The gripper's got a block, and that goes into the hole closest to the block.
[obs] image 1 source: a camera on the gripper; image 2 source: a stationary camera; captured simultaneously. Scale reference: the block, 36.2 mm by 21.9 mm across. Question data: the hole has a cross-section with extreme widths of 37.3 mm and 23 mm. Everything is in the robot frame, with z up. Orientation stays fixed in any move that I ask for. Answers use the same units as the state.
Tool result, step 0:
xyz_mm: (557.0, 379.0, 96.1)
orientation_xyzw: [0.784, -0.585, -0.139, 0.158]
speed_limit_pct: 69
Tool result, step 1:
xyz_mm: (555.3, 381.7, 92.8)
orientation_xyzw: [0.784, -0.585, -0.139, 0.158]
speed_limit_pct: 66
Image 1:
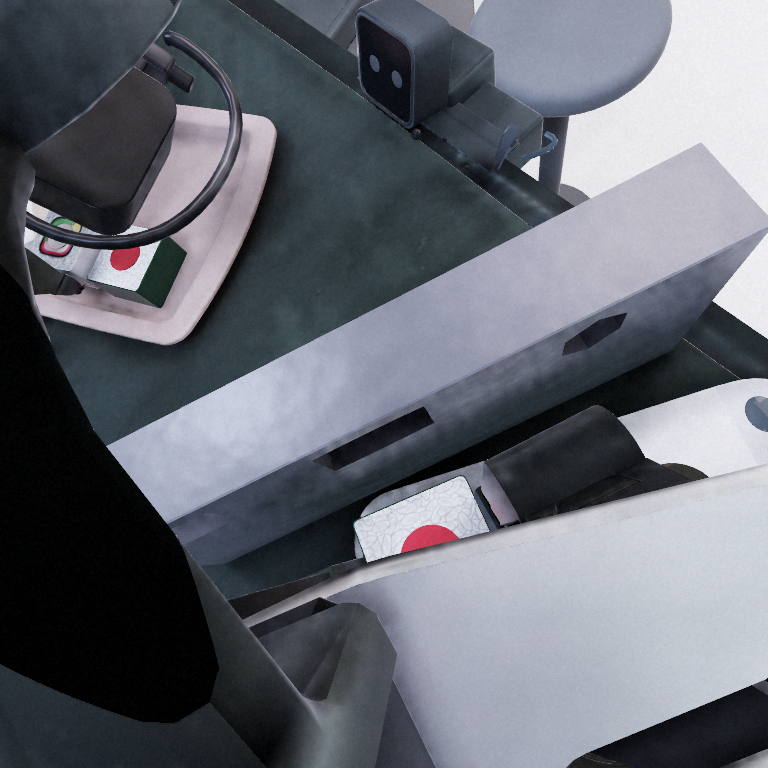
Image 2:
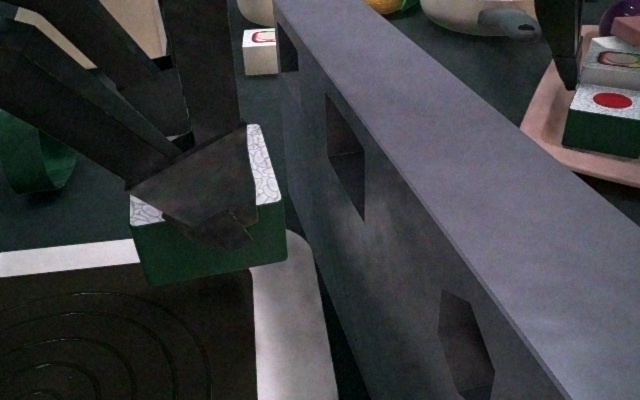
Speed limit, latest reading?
66%
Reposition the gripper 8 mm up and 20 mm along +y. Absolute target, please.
(555.3, 401.7, 100.8)
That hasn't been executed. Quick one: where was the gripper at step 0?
(557.0, 379.0, 96.1)
